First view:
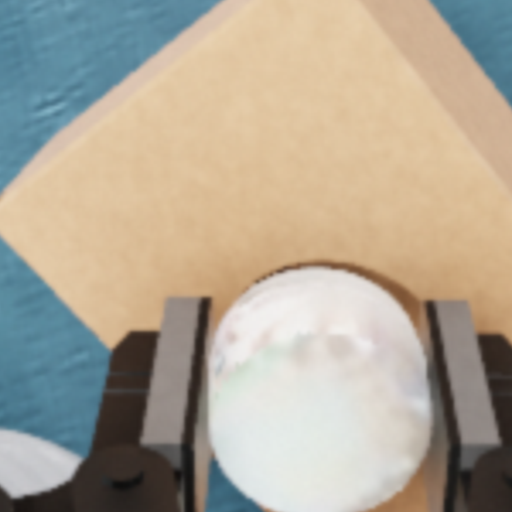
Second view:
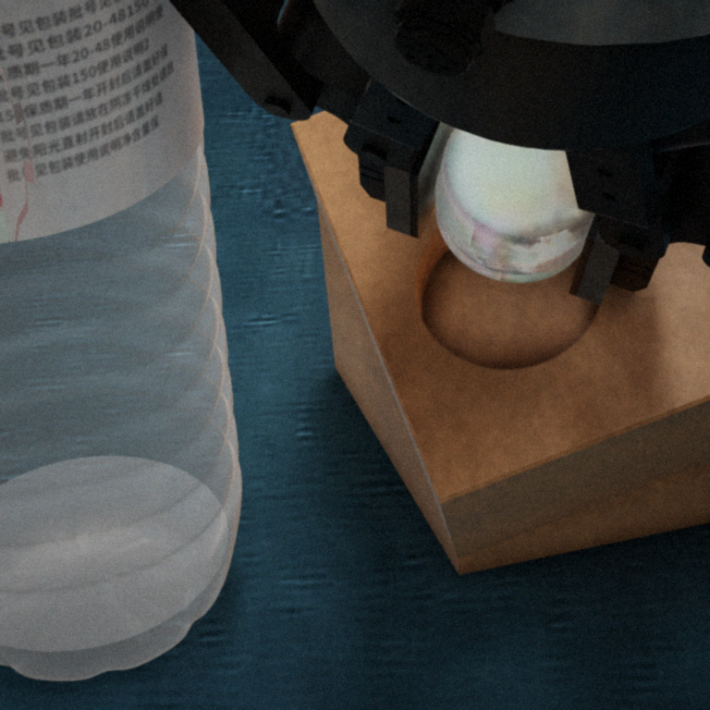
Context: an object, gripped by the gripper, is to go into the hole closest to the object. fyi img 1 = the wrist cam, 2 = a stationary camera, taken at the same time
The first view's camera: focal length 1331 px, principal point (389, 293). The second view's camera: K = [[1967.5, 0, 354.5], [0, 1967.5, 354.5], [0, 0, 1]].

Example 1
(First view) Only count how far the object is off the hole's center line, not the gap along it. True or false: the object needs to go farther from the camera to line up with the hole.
True
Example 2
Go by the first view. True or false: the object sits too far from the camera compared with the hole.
False
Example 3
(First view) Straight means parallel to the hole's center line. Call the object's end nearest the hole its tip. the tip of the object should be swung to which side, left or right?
right
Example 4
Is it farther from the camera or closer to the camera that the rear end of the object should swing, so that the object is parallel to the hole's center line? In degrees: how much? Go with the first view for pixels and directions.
farther, 5°
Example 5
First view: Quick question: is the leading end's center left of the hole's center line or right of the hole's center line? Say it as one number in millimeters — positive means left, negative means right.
3
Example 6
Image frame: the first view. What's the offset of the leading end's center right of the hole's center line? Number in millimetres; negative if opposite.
-3
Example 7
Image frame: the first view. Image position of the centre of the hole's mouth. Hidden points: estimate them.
(334, 366)
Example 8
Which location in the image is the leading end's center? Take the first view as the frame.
(316, 362)
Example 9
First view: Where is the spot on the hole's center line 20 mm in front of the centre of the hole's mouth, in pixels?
(314, 434)
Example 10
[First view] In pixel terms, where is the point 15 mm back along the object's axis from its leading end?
(319, 412)
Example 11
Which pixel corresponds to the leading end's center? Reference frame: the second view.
(513, 210)
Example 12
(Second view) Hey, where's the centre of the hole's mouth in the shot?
(508, 281)
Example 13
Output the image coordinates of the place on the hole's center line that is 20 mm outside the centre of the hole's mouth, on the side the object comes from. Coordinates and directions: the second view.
(499, 236)
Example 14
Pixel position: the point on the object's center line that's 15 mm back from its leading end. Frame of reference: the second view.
(522, 174)
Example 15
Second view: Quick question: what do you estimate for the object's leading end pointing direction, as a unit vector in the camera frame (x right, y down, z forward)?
[-0.04, 0.39, 0.92]
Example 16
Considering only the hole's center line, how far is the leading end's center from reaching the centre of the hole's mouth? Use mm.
14 mm
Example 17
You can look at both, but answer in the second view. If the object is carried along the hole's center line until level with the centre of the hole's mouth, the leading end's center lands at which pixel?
(519, 242)
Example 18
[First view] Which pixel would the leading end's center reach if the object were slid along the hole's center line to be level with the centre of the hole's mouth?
(329, 318)
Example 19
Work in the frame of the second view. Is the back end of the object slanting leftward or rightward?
It slants rightward.
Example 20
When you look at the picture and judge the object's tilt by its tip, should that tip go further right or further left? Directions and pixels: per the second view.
The tip should go further right.
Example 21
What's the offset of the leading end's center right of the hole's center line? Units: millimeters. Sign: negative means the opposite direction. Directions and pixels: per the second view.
3
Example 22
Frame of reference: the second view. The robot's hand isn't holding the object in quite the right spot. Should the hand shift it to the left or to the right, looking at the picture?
It should shift it to the left.
